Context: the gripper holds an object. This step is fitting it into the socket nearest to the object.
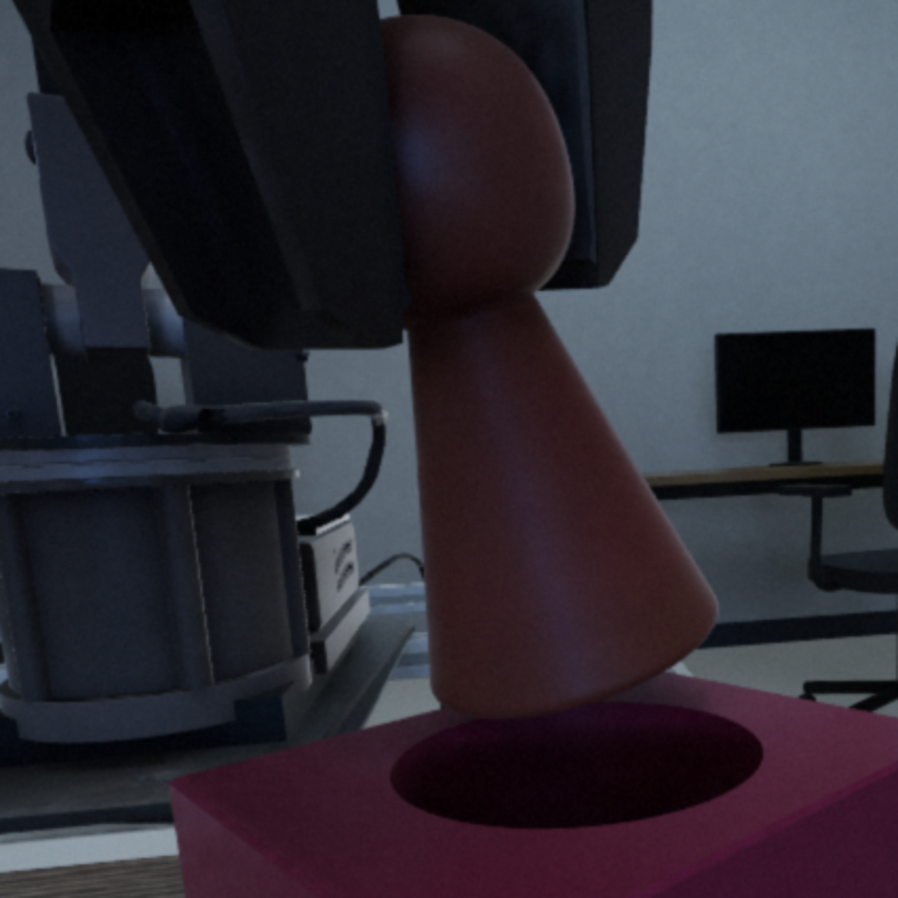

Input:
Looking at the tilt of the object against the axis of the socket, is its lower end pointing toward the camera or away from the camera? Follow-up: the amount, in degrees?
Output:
10° away

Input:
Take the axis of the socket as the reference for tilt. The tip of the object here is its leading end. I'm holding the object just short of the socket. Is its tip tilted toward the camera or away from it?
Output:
Away from the camera.

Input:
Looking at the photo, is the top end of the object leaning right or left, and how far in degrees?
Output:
Left, 13°

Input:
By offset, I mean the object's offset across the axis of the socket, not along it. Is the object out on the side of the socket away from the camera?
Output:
Yes

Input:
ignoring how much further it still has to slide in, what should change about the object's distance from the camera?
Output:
make it closer

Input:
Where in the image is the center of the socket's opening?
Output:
(578, 752)

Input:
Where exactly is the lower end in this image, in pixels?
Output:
(576, 646)

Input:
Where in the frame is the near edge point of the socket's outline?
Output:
(582, 827)

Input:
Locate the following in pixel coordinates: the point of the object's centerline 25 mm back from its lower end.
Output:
(519, 464)

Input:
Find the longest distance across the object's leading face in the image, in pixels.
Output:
299

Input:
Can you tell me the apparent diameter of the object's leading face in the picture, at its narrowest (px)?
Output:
109

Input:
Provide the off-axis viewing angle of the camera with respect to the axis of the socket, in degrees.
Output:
71

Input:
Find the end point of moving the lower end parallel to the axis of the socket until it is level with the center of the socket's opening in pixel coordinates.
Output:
(579, 703)
